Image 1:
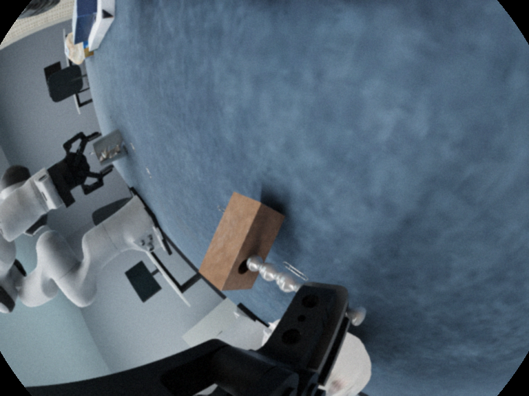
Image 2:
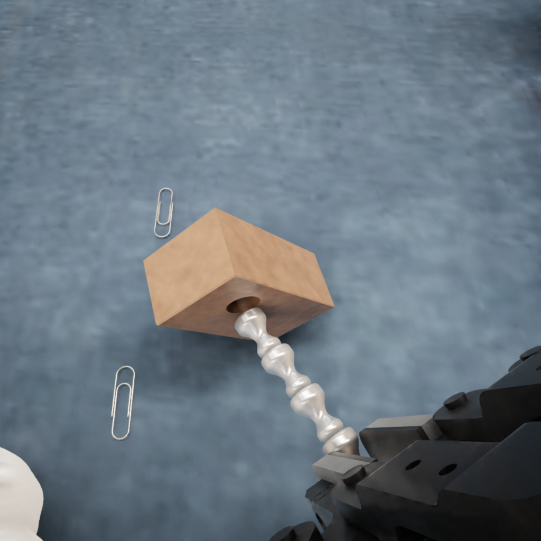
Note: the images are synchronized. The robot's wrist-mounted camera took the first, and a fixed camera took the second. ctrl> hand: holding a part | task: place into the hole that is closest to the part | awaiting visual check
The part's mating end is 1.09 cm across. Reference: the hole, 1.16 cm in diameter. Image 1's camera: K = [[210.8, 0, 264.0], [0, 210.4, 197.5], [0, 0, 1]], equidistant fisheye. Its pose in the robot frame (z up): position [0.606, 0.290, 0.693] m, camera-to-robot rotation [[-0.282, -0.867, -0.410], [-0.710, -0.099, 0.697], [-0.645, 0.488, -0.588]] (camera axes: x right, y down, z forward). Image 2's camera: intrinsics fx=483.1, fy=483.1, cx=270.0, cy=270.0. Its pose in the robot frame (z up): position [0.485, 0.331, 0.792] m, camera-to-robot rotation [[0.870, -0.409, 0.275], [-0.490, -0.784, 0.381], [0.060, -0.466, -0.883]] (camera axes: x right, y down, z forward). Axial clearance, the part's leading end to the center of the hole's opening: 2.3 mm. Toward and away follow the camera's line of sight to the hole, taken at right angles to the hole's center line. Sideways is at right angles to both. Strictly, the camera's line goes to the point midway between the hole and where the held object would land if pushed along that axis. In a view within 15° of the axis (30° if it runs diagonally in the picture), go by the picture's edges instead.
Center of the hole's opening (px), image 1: [244, 266]
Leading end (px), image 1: [252, 262]
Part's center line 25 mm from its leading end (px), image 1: [277, 276]
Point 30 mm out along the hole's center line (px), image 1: [281, 289]
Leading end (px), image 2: [247, 317]
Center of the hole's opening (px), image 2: [243, 304]
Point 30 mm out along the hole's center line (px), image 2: [269, 392]
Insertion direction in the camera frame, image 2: [-0.28, -0.86, 0.43]
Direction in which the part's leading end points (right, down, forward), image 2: [-0.56, -0.69, 0.47]
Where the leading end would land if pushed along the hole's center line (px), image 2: [245, 311]
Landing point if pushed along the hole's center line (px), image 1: [250, 260]
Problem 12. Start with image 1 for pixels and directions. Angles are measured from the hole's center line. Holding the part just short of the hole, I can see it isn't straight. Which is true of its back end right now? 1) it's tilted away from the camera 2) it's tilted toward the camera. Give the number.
2
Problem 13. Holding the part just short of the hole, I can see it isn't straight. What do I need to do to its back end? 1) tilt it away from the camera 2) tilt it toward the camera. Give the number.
1
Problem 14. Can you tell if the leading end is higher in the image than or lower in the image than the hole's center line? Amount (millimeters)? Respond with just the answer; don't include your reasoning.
Higher, 5.6 mm
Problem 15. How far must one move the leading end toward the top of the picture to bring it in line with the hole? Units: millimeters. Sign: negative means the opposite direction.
-5.6
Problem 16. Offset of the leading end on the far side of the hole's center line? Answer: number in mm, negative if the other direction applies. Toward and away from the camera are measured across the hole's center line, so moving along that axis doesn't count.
1.8
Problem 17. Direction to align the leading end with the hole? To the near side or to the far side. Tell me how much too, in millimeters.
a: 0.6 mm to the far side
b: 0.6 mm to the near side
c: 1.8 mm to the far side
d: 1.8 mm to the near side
d
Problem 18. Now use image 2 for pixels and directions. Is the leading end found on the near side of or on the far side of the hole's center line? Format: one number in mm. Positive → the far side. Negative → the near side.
5.9
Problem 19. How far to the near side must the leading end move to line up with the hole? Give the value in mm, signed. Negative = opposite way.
5.9
